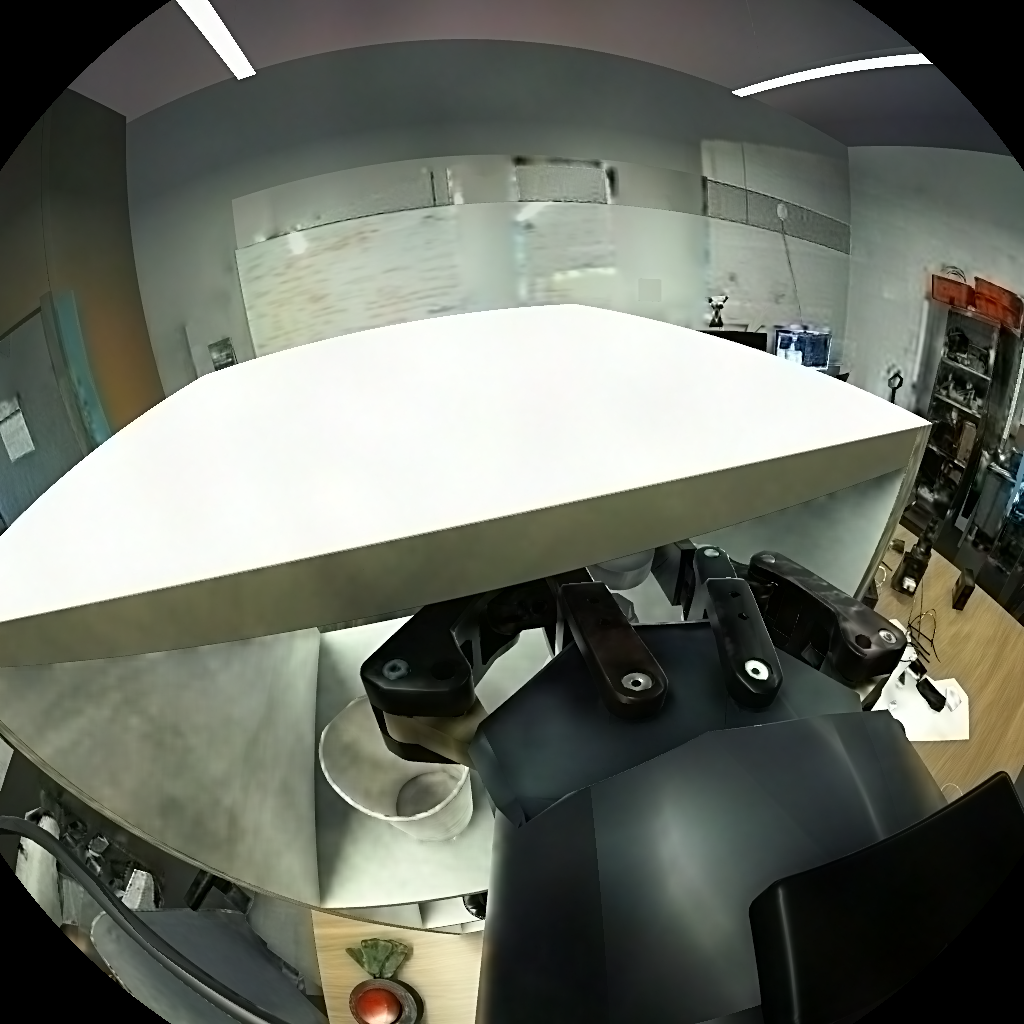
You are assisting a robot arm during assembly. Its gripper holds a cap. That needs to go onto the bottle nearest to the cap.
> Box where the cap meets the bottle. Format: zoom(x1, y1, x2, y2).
zoom(560, 510, 690, 640)
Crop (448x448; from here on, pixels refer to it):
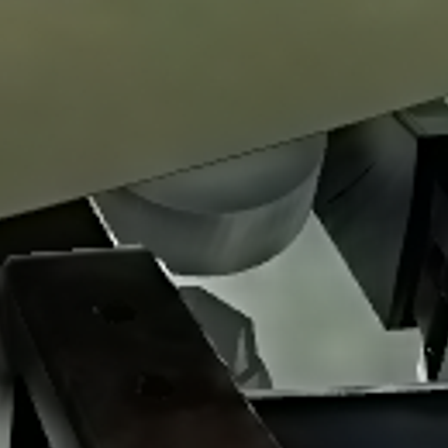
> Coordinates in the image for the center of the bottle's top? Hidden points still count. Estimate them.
(170, 346)
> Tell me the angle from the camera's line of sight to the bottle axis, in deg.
44.4°
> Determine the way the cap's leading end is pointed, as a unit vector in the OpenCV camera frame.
[0.07, 0.73, 0.68]
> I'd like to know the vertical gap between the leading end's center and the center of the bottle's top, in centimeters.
2.2 cm
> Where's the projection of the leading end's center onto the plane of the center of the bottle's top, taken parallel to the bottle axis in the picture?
(178, 320)
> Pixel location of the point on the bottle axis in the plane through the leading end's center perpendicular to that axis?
(184, 205)
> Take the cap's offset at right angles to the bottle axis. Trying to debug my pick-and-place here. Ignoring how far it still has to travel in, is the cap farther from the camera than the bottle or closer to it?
Farther
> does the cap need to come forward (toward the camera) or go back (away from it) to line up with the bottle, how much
forward, 4 mm
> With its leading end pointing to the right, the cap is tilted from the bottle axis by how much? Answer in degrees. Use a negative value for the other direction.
-2.9
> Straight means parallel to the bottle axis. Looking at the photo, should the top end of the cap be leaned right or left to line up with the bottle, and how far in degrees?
Left, 2.9°
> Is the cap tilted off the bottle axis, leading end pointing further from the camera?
Yes
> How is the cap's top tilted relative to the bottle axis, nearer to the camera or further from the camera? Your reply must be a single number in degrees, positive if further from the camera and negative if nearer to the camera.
-9.8
